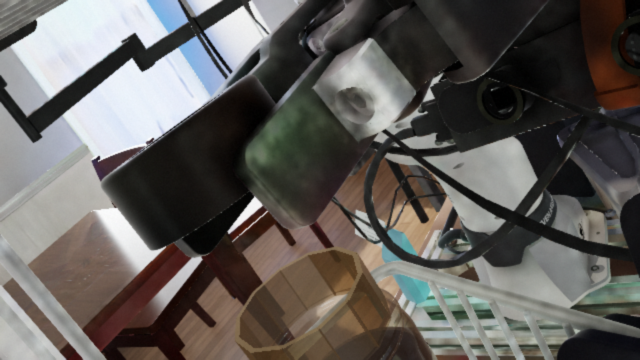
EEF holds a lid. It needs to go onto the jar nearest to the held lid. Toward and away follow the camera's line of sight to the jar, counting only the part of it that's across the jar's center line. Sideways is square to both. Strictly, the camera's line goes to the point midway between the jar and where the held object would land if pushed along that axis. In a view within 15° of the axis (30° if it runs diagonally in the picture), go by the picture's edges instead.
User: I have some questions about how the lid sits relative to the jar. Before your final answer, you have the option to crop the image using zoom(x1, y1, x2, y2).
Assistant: zoom(100, 0, 460, 360)
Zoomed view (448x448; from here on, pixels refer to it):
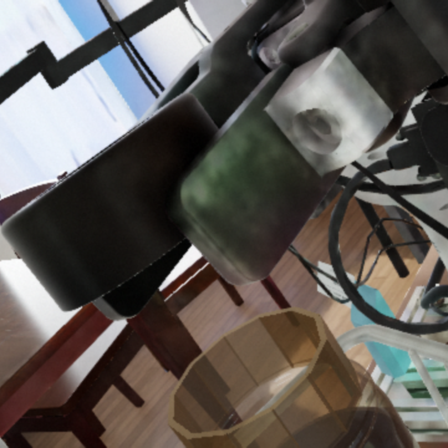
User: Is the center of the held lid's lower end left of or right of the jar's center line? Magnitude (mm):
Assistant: 0.0 mm
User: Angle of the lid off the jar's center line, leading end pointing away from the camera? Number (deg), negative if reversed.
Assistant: -10
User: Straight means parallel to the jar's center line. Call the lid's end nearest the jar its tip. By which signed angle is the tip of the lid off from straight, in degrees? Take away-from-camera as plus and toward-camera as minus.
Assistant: -10°
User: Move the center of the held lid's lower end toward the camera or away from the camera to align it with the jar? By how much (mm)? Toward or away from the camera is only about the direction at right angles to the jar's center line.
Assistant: 0.0 mm
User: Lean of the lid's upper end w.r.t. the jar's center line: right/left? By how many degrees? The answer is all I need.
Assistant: Left, 3 degrees
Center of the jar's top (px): [245, 367]
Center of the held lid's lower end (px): [156, 239]
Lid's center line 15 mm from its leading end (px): [109, 176]
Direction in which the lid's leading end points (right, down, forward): [0.57, 0.80, 0.20]
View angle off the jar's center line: 61 degrees
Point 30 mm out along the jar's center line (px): [168, 256]
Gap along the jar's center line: 34.3 mm
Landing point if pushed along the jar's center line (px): [245, 367]
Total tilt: 11 degrees
